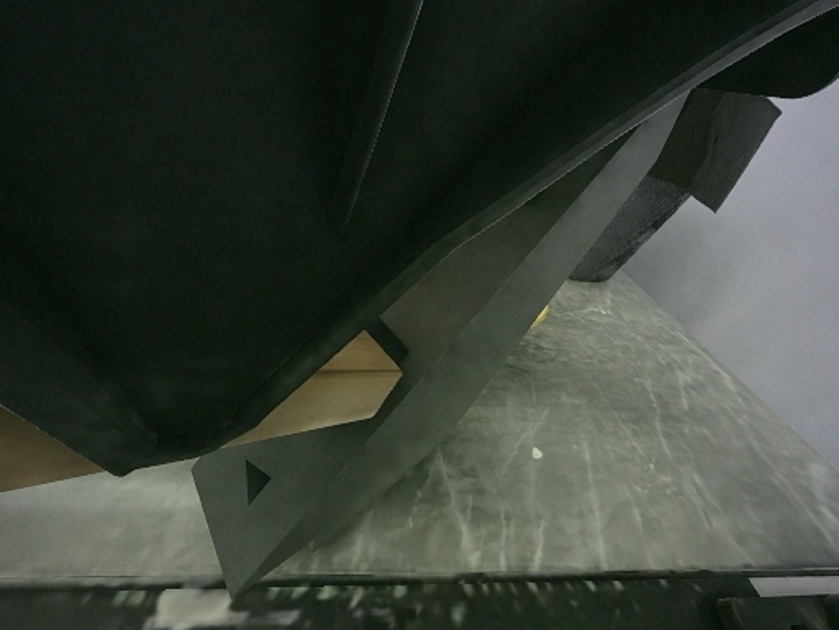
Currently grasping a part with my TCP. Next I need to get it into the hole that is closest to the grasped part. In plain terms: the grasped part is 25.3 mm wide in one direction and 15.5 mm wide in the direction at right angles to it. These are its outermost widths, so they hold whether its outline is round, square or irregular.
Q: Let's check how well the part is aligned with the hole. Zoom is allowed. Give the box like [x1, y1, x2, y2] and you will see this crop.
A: [270, 240, 510, 480]
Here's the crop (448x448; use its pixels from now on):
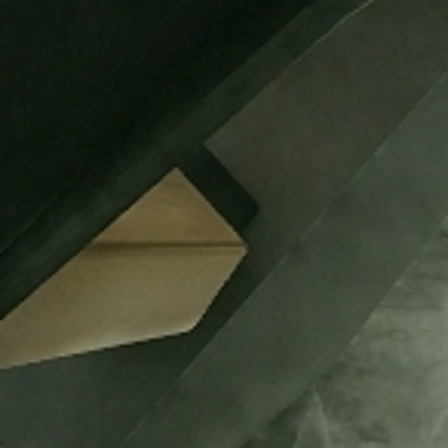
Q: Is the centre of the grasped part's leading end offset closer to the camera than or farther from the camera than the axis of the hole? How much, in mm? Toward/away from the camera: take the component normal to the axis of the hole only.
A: 4 mm closer
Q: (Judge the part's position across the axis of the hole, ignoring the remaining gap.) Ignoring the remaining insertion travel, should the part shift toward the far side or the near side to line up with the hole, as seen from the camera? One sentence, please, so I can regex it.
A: It should shift toward the far side.
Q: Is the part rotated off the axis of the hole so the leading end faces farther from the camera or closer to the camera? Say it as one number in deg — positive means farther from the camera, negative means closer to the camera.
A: -7
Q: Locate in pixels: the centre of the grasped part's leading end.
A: [174, 230]
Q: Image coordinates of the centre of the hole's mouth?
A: [174, 190]
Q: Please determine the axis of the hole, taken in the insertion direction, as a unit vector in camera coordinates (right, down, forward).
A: [0.45, 0.15, 0.88]
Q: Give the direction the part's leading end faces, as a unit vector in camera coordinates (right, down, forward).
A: [0.55, 0.17, 0.82]
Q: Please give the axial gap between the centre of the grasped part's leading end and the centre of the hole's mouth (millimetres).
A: 4
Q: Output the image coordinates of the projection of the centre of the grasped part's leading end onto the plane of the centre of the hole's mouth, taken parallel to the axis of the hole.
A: [190, 230]
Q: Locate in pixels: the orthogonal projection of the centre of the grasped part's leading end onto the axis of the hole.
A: [157, 188]
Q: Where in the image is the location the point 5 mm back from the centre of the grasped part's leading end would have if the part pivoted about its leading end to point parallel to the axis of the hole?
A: [151, 231]
